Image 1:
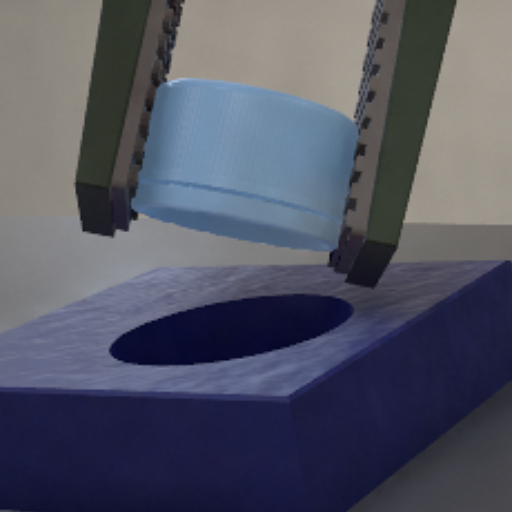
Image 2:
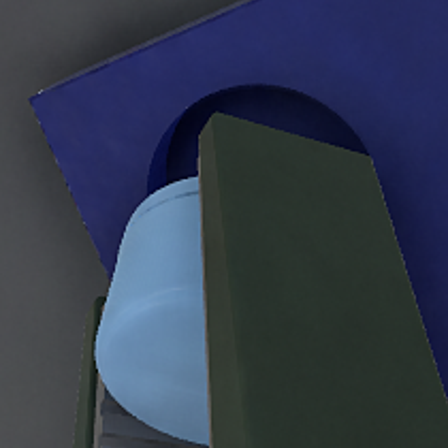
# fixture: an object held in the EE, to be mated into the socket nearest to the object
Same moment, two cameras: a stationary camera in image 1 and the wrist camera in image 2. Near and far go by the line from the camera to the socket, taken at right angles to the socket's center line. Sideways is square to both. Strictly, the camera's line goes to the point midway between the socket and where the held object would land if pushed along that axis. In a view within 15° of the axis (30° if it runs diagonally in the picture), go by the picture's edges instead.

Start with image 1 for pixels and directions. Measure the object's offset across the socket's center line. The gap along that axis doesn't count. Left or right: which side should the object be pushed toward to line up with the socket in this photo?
left
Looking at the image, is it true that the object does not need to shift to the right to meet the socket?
Yes
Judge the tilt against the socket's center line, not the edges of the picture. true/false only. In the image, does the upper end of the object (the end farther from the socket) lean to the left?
false
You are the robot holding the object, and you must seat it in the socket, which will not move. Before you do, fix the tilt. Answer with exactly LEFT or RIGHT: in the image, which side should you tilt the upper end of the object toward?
LEFT
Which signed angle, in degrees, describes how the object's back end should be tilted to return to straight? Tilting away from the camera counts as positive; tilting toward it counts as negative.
-15.7°
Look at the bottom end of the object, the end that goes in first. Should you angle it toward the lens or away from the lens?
away
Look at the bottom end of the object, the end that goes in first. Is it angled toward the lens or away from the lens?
toward
